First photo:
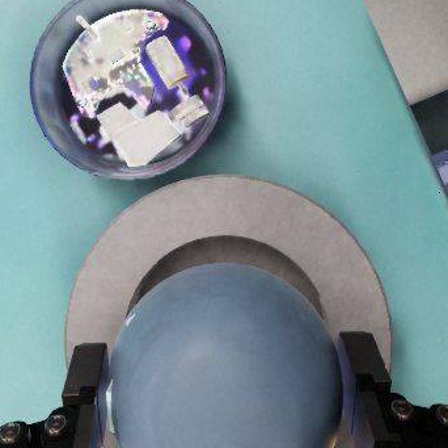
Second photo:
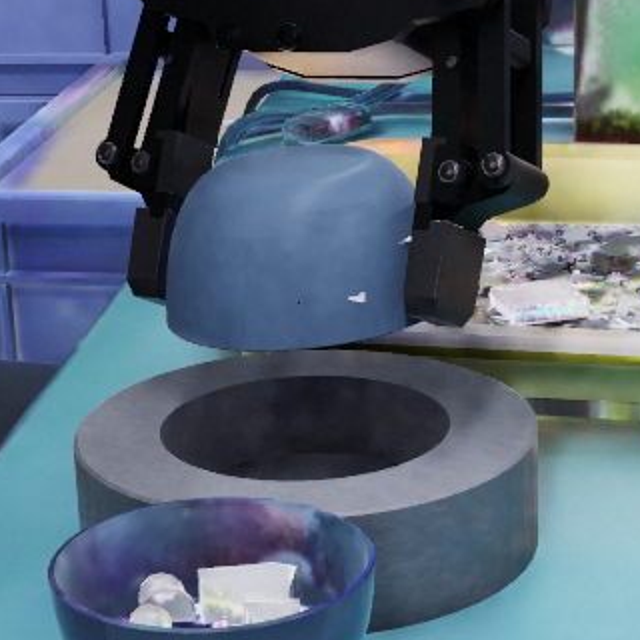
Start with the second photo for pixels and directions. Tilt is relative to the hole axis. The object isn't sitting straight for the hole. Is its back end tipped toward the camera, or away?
Away
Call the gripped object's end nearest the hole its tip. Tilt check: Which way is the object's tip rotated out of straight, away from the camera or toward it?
The tip is rotated 2° toward the camera.
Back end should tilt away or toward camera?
toward
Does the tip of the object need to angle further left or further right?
Further left
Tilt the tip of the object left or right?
Left
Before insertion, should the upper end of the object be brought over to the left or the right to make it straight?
right
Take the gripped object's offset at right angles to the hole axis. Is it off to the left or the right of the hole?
right
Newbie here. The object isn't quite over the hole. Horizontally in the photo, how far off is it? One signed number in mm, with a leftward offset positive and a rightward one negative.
-1.8 mm
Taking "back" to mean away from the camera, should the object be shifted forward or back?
forward
